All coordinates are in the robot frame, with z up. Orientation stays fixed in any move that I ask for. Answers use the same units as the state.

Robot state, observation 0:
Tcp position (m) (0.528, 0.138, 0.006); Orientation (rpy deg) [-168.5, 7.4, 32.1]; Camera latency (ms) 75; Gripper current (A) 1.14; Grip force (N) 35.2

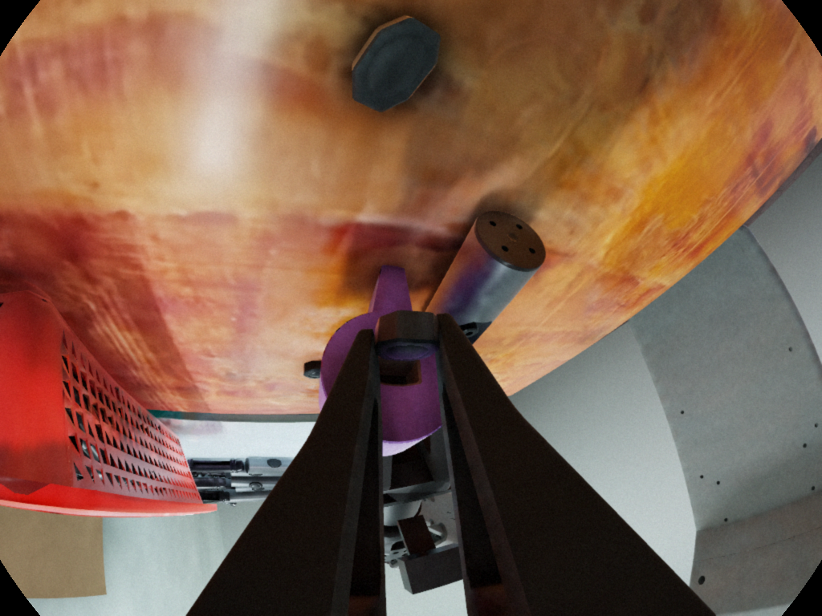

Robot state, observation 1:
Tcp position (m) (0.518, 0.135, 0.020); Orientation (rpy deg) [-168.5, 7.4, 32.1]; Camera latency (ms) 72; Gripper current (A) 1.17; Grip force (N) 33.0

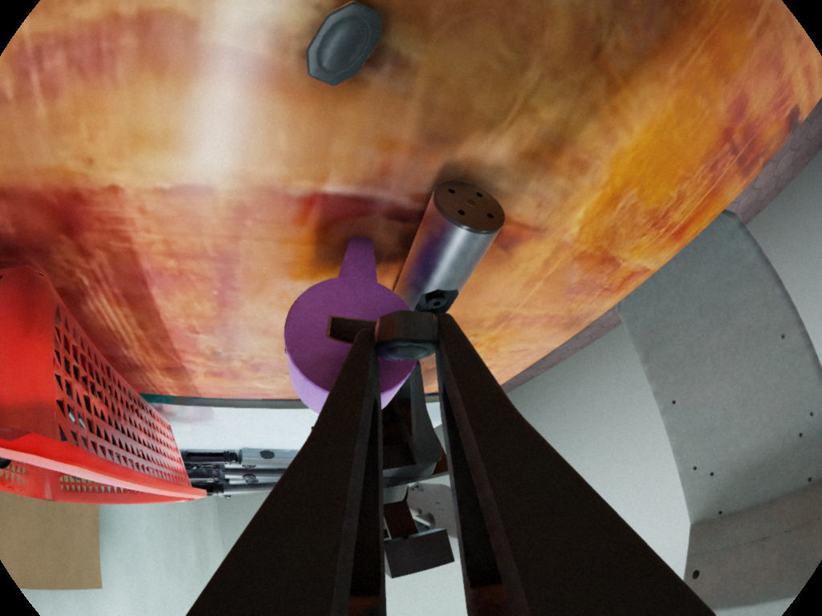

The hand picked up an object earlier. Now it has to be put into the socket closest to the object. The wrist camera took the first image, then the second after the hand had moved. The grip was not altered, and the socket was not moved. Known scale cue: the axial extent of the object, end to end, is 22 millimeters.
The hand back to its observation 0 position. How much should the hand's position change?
(0.010, 0.003, -0.014)
